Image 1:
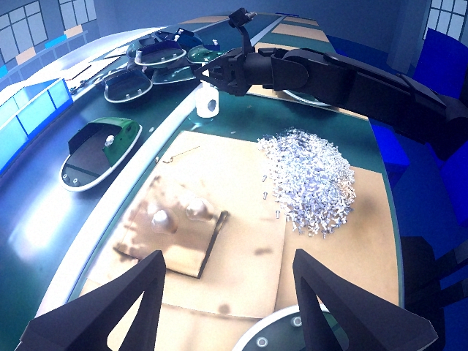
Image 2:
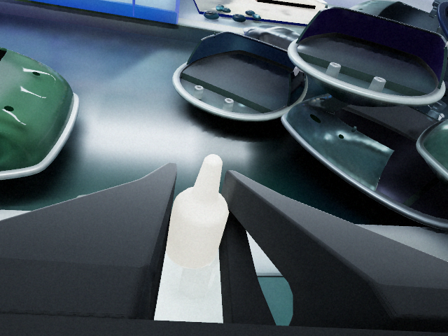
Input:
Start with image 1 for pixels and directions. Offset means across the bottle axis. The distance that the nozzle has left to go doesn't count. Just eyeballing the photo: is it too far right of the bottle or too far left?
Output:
It's too far left.

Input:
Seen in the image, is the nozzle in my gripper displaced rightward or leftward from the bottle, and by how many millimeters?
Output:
Leftward, 2.0 mm

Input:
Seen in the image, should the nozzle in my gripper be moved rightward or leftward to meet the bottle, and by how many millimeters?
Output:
Rightward, 2.0 mm

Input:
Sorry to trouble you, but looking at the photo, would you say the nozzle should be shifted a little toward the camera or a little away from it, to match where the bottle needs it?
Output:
away
